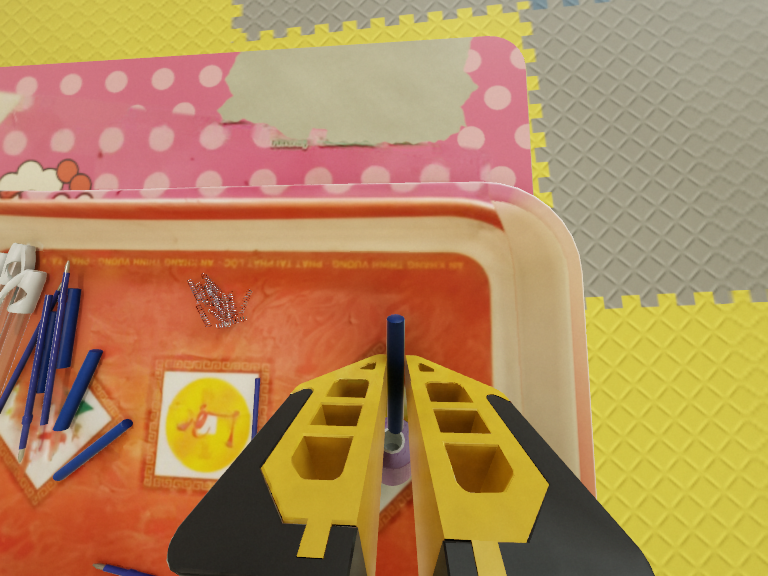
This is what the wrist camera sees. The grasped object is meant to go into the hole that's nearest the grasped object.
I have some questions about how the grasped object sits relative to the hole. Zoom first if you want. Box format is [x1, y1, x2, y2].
[350, 360, 460, 470]
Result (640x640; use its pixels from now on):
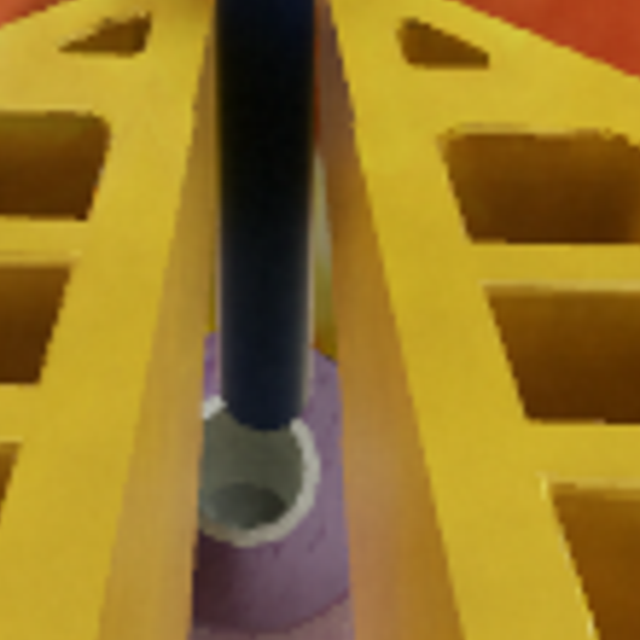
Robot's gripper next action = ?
Tilt the grasped object's tail end 5.1° towards the camera, pivoting on its leading end. Shift the grasped object 1.5 mm left and 2.5 mm away from the camera. Then push it straight in.
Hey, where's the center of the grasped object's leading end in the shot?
(264, 393)
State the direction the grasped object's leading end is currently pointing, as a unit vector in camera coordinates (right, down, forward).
[0.02, 0.94, 0.35]
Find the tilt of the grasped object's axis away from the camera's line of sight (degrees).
37.8
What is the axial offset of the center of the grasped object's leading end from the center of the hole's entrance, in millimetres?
13.3
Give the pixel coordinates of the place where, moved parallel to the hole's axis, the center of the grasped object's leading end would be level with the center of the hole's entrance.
(262, 497)
